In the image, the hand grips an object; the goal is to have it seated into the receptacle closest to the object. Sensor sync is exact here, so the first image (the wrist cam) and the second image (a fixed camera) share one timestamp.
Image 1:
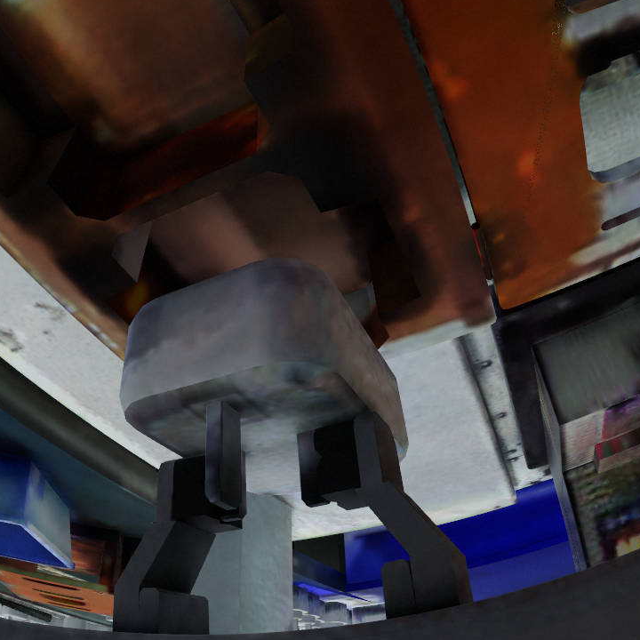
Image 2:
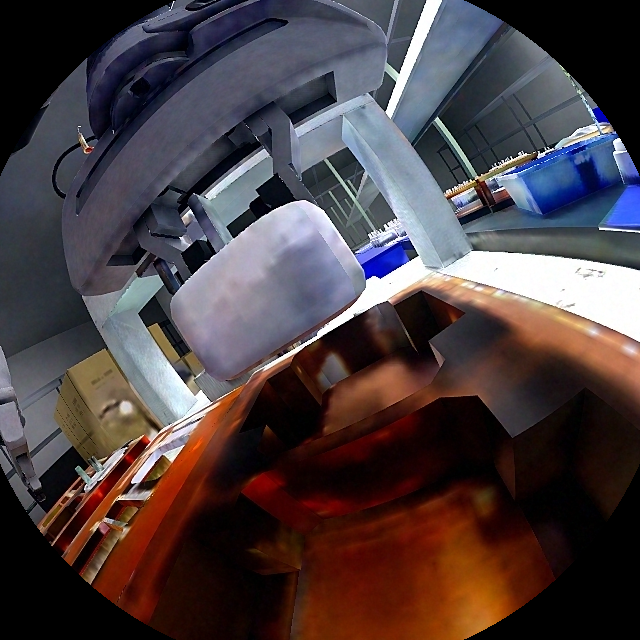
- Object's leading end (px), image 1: [274, 351]
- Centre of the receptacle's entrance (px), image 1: [261, 301]
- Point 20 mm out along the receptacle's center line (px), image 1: [260, 353]
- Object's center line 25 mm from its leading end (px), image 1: [279, 430]
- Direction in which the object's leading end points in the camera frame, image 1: [-0.04, -0.68, 0.73]
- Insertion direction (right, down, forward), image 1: [0.01, -0.64, 0.77]
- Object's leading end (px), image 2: [305, 321]
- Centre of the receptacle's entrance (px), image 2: [340, 357]
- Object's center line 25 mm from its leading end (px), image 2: [269, 267]
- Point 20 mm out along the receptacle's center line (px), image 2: [312, 316]
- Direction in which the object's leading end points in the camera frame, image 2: [0.55, 0.83, 0.12]
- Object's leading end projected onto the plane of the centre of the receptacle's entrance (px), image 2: [332, 360]
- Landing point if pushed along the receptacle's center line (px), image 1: [274, 300]
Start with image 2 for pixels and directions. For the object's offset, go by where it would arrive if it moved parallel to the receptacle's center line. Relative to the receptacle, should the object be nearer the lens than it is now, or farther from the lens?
Nearer
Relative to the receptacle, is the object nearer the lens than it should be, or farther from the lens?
Farther
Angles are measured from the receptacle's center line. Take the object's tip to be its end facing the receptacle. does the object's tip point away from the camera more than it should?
no
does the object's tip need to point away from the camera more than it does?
yes
